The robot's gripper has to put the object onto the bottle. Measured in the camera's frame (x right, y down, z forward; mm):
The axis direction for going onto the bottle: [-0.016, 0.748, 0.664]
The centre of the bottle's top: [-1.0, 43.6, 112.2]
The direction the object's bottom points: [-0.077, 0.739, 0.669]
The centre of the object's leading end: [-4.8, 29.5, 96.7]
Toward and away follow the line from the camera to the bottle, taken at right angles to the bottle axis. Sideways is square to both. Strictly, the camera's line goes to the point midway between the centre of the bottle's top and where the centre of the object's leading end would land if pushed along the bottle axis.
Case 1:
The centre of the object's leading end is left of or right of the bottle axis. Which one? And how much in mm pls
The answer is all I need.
4.2 mm left

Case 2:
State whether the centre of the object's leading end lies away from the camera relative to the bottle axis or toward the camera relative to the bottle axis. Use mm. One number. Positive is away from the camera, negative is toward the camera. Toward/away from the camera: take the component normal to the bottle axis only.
-2.2

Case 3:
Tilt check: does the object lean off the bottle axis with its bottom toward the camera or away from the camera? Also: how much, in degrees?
1° away
